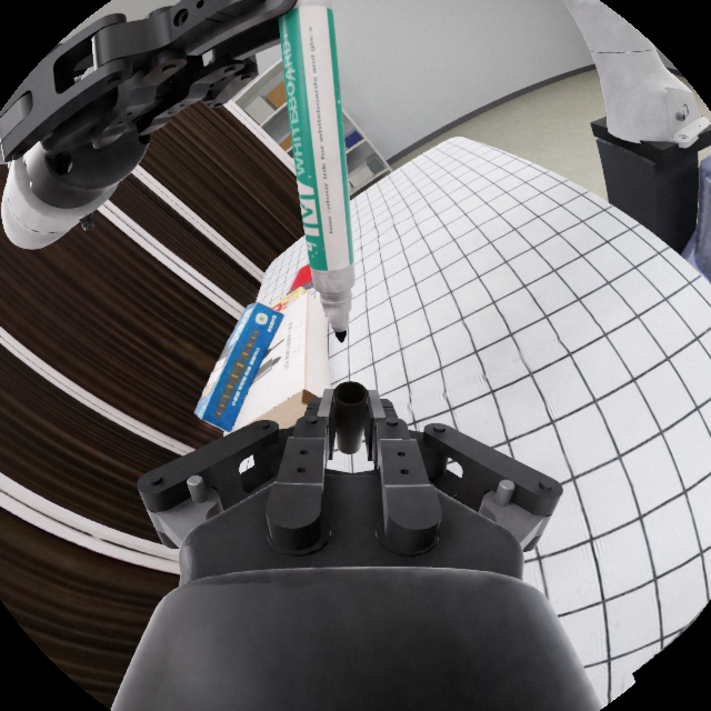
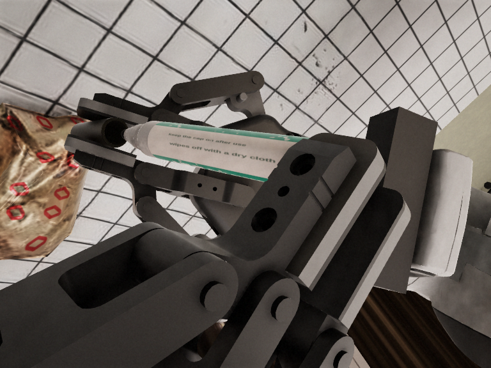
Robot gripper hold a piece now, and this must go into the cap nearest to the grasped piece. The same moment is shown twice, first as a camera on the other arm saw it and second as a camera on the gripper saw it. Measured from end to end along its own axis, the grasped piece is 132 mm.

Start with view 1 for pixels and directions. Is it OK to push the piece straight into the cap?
No. Swing the piece's back end 6 degrees right, pivoting on its leading end. Shift the piece 4.3 mm right and 7.9 mm to the near side. Then slide it straight in.
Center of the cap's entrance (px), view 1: (350, 392)
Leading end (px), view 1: (341, 342)
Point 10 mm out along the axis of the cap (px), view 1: (351, 377)
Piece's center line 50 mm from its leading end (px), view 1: (327, 226)
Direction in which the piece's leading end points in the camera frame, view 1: [0.07, 0.75, 0.66]
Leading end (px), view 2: (121, 133)
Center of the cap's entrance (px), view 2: (116, 132)
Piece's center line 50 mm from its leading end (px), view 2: (181, 143)
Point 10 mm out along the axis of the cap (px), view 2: (125, 132)
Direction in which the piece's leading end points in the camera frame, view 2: [-0.68, -0.16, 0.71]
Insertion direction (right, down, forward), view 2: [-0.69, -0.05, 0.72]
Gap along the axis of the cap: 22.8 mm
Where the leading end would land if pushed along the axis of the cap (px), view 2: (100, 134)
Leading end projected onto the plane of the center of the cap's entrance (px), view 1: (341, 380)
